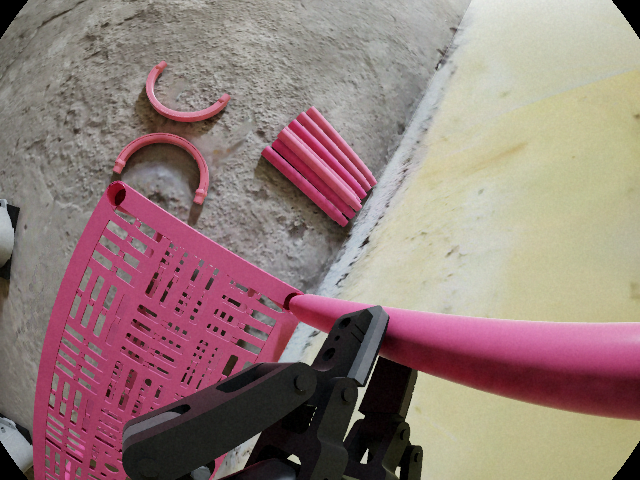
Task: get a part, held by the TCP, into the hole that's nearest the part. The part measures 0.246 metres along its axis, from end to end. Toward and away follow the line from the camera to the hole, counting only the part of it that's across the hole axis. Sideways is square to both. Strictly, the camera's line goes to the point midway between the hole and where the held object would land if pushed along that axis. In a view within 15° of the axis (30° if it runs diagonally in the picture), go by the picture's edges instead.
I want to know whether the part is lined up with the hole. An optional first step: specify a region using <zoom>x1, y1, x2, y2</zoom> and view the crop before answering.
<zoom>240, 260, 340, 360</zoom>
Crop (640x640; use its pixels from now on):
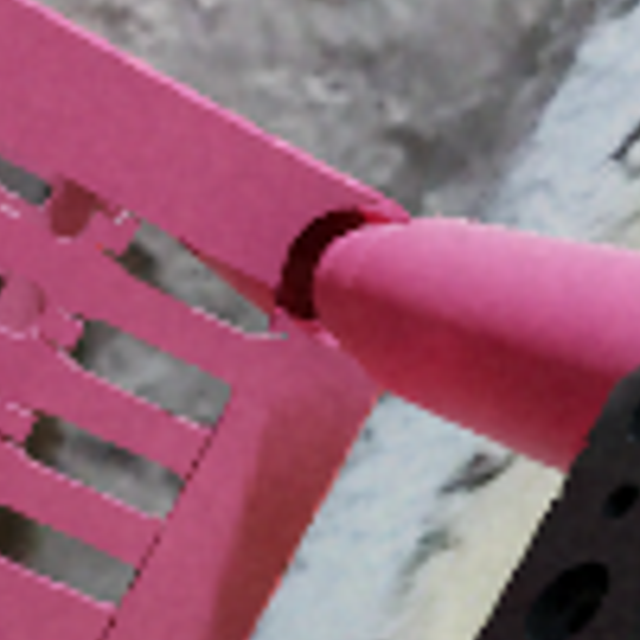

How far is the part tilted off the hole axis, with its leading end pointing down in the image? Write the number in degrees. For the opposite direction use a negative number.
4

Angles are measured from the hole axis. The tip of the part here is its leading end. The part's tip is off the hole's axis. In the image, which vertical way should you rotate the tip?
Up

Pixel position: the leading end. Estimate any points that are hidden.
[371, 289]

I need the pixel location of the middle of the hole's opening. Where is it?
[350, 278]

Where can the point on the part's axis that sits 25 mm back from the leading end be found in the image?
[437, 311]

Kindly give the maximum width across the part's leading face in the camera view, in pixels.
124

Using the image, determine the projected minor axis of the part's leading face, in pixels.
117

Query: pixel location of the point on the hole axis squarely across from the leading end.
[368, 288]

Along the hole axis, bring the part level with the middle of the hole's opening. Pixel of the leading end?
[353, 279]

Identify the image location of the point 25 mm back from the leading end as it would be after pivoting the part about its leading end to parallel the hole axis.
[427, 322]

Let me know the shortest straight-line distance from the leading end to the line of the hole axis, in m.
0.0006
